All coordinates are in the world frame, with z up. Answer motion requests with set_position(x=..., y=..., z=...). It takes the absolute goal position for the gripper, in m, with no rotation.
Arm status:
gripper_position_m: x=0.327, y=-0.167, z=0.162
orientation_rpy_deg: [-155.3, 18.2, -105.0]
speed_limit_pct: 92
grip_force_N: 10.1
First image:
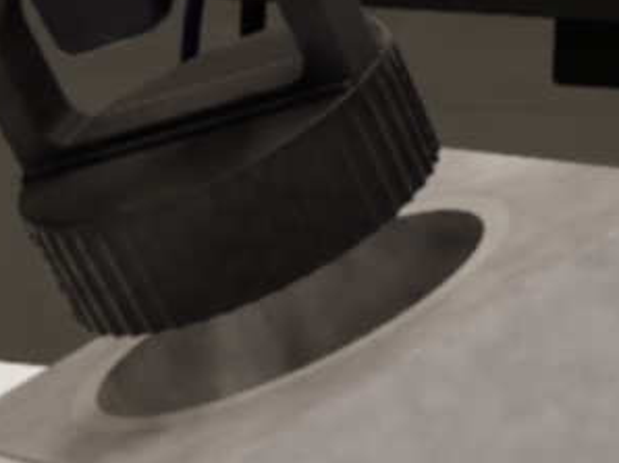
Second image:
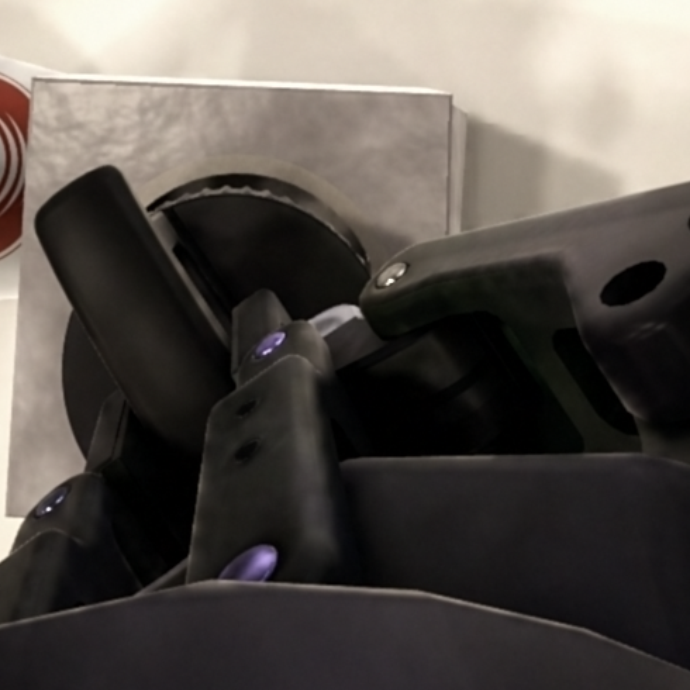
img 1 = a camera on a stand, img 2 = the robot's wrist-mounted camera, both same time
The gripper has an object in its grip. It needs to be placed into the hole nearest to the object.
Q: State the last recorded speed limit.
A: 92%

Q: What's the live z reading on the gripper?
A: 0.162
